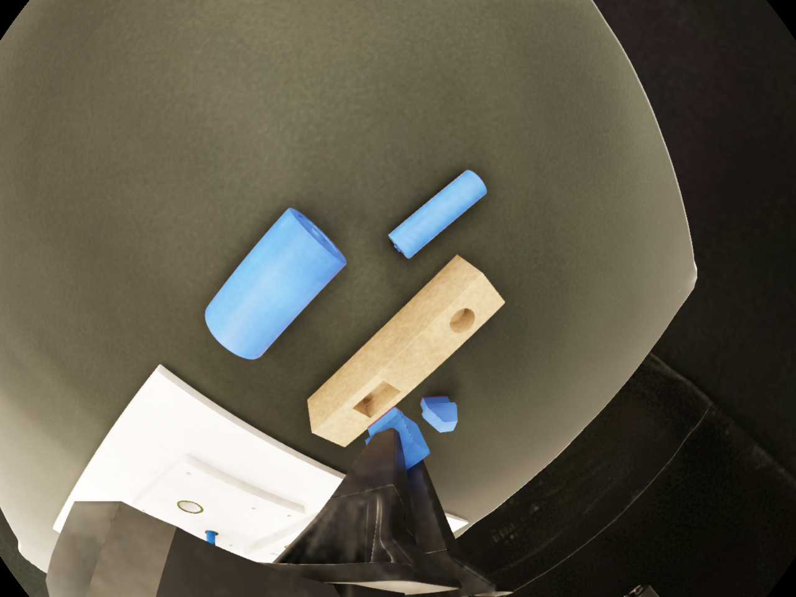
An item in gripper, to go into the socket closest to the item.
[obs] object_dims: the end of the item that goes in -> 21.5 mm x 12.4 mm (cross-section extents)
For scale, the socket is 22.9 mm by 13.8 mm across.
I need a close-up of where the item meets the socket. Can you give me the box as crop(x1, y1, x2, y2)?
crop(310, 340, 420, 450)
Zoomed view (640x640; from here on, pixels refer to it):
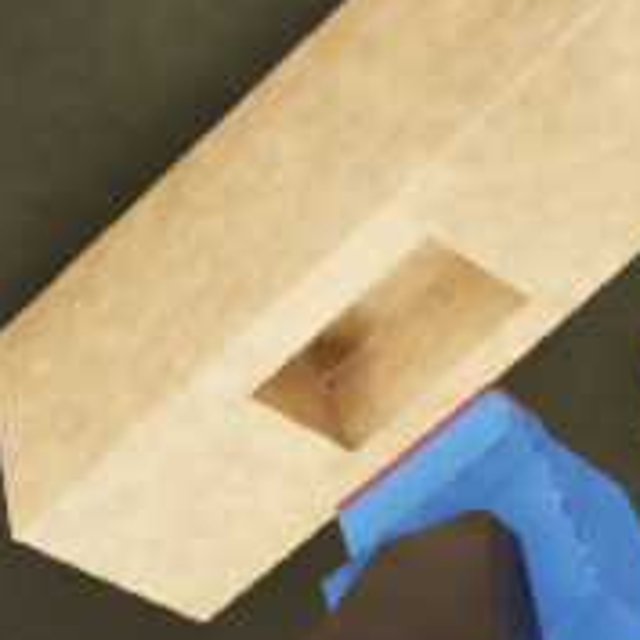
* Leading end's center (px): (443, 467)
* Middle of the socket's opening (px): (389, 348)
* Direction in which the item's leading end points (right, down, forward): [-0.28, -0.36, 0.89]
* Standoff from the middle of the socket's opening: 0.017 m
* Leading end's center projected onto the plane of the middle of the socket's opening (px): (391, 331)
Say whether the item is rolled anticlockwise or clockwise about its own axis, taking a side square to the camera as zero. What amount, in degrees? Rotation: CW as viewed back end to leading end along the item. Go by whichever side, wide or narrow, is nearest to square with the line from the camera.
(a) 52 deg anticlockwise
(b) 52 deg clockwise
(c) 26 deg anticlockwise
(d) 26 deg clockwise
c
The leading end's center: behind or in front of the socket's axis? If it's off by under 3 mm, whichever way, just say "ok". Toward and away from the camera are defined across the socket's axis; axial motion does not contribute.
ok
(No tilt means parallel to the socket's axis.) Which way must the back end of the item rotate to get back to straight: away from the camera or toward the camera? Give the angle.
Away from the camera, 5°
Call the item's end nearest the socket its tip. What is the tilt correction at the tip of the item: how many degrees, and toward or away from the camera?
5° toward the camera
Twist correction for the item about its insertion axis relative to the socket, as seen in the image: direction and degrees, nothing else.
counterclockwise 3°
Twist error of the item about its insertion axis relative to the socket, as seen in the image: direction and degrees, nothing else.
clockwise 3°
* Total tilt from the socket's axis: 5 deg
